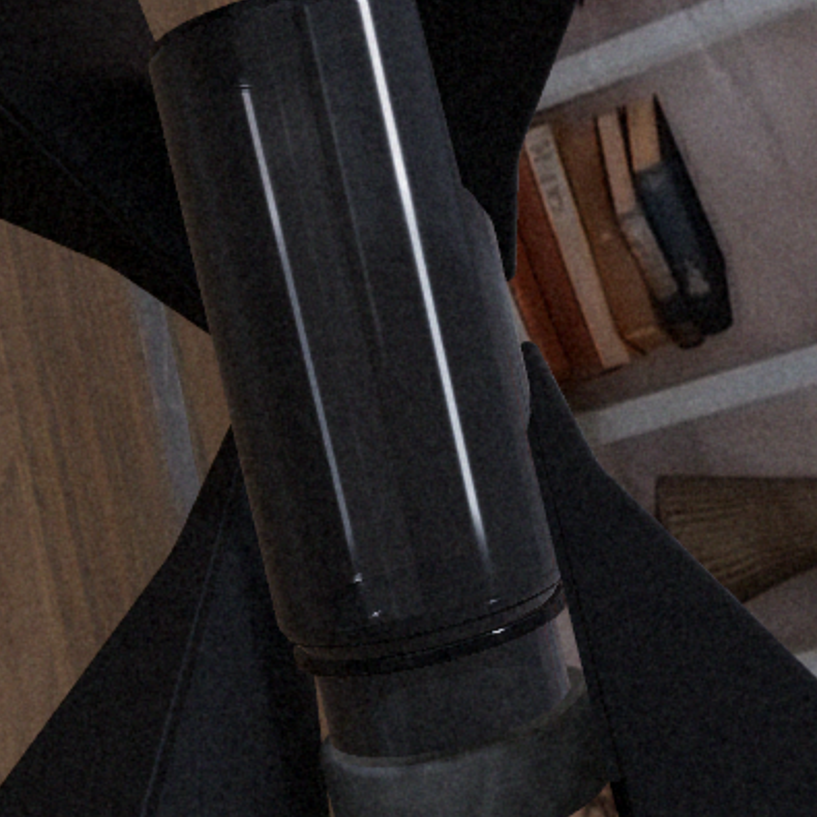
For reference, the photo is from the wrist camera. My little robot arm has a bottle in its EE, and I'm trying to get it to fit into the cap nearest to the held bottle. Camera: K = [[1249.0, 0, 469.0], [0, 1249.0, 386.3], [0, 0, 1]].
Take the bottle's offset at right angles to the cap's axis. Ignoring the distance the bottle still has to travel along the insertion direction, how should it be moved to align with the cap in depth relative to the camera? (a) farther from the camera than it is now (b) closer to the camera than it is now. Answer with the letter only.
a
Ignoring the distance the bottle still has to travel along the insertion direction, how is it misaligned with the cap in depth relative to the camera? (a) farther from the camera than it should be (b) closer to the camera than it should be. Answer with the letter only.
b
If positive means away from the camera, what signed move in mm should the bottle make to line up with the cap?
+1.8 mm
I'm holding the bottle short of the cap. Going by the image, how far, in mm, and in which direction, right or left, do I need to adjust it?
0.6 mm, right
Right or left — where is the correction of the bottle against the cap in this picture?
Right
